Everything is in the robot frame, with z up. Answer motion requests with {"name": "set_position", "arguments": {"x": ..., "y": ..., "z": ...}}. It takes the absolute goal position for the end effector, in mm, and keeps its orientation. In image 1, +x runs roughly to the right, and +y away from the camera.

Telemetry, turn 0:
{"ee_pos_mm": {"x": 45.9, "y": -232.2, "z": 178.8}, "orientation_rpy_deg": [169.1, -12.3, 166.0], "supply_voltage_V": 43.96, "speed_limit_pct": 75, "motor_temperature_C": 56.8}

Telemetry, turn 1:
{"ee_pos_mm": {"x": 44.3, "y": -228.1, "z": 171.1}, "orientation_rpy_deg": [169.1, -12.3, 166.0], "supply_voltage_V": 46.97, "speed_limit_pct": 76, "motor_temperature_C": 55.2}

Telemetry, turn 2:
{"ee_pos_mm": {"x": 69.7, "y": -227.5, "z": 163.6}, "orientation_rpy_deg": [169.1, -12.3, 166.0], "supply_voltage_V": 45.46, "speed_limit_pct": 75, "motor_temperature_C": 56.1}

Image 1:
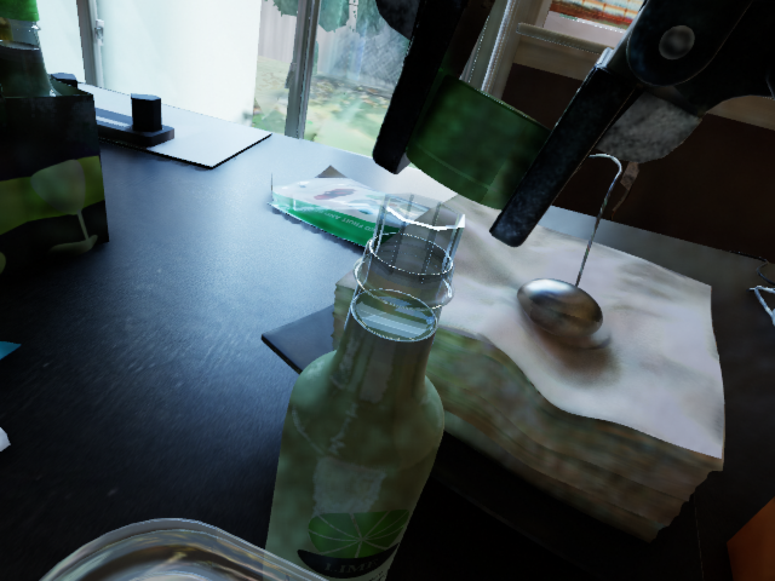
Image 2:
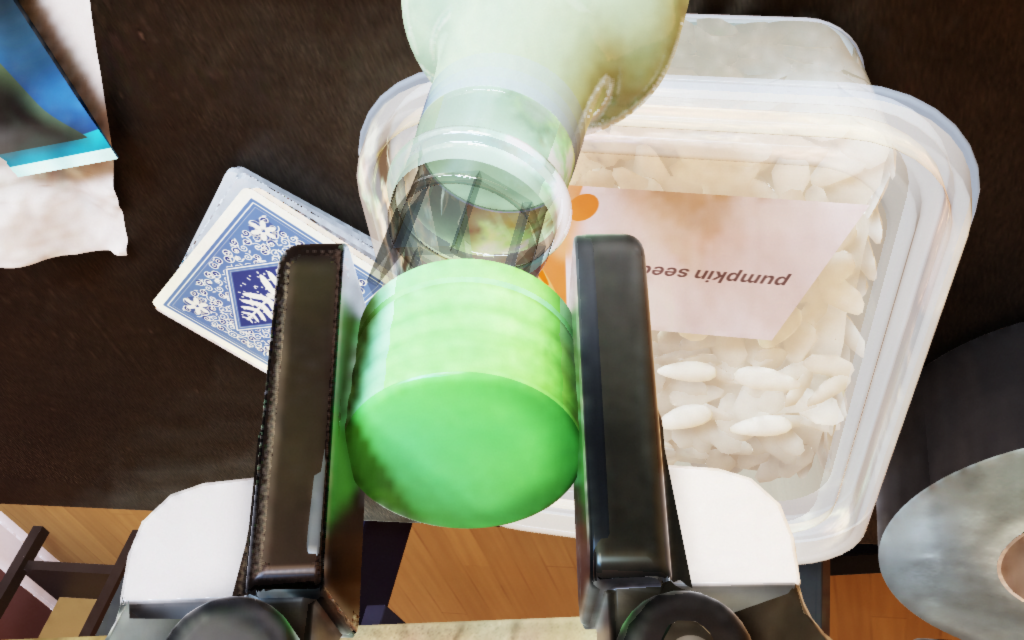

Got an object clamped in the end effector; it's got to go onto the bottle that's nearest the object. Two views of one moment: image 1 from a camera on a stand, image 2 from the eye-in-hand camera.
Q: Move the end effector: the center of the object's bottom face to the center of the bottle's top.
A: {"name": "set_position", "arguments": {"x": 64.4, "y": -229.0, "z": 155.5}}
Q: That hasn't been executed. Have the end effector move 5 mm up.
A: {"name": "set_position", "arguments": {"x": 69.7, "y": -227.5, "z": 168.6}}
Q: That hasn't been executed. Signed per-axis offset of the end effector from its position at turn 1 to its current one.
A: {"x": 25.4, "y": 0.6, "z": -7.5}
